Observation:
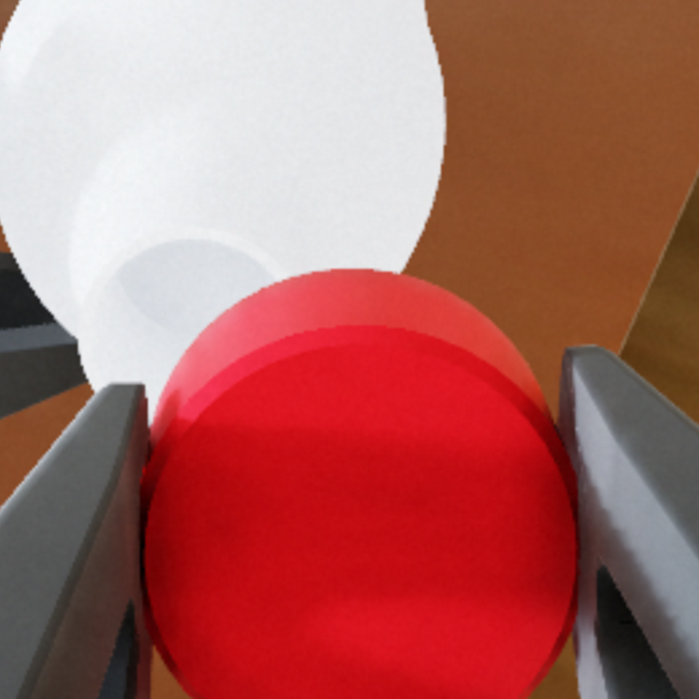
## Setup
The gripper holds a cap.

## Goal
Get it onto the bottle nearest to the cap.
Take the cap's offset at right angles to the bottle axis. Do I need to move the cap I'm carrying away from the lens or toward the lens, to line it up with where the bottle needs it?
I need to move it away from the lens.
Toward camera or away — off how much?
9.3 mm toward the camera.
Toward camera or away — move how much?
9.3 mm away from the camera.
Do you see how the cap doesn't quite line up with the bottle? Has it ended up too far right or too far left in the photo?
It's ended up too far right.
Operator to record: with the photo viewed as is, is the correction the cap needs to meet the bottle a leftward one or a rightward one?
Leftward
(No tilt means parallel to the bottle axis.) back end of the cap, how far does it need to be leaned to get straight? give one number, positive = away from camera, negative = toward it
+5°
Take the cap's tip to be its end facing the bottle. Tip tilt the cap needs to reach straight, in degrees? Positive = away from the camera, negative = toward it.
-5°
